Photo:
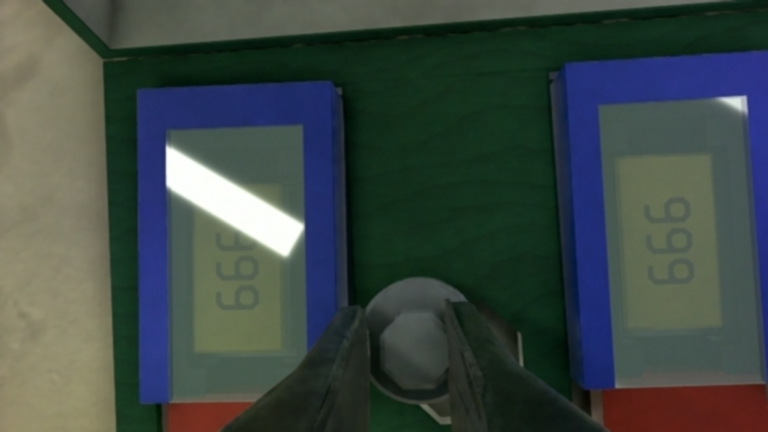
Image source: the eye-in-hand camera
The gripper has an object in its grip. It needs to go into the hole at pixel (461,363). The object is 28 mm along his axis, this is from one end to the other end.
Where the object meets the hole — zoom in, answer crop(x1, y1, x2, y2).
crop(260, 82, 610, 432)
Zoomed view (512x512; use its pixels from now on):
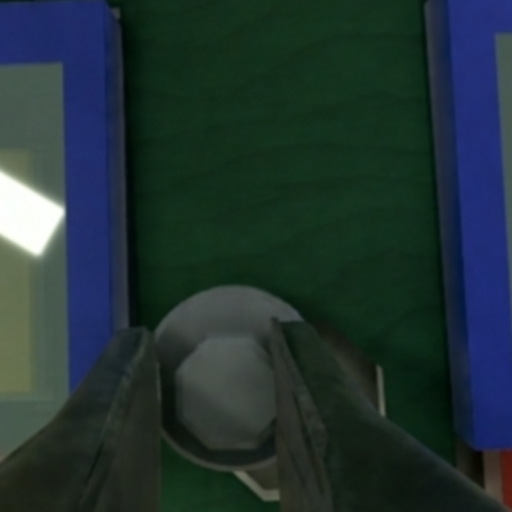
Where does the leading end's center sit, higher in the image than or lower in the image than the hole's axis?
Higher
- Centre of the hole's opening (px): [295, 411]
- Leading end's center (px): [234, 370]
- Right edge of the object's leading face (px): [320, 370]
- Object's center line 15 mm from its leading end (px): [232, 382]
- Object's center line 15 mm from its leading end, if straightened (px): [232, 381]
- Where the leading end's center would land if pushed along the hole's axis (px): [236, 361]
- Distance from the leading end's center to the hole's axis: 13 mm
